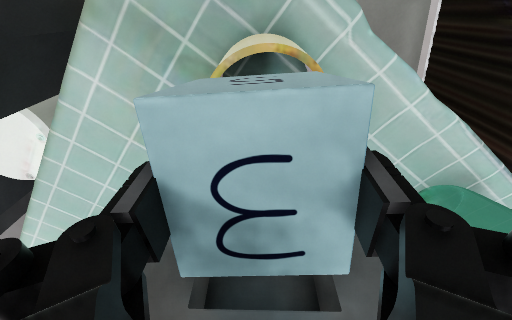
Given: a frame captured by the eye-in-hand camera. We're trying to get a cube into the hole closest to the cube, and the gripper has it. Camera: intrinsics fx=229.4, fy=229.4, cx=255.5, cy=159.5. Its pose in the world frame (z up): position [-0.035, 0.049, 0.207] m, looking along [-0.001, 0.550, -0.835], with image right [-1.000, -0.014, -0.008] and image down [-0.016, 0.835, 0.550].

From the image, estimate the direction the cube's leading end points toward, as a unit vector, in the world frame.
[-0.08, 0.98, 0.17]
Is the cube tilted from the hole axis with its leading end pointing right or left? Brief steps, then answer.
Leading end at (263, 218)
50 mm back along its center line: (257, 125)
If it were straight, that would be at (267, 132)
The difference has a component of 10.5 px left
At about 2.39 px/mm, that's 10.5 / 2.39 = 4.4 mm
Its back end leans asin(4.4 / 50) = 5° that way, so its leading end points right
Final answer: right
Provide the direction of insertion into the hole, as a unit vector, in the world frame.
[0.00, 1.00, 0.00]
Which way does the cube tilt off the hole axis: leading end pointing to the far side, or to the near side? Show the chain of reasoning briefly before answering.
If it were straight, the cube would be seen about 42° from end-on
It's seen about 52° from end-on
Its back end leans 52 - 42 = 10° to the far side, so its leading end points to the near side
Final answer: near side
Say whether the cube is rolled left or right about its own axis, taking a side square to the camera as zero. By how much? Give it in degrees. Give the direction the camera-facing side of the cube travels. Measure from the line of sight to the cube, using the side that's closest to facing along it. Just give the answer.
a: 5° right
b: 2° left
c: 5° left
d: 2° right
b
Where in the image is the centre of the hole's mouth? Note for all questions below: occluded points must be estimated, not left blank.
(263, 239)
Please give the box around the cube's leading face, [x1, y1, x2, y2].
[180, 183, 349, 278]
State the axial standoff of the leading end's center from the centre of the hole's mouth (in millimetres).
16.7 mm
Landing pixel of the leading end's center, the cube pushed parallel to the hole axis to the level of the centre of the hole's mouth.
(262, 239)
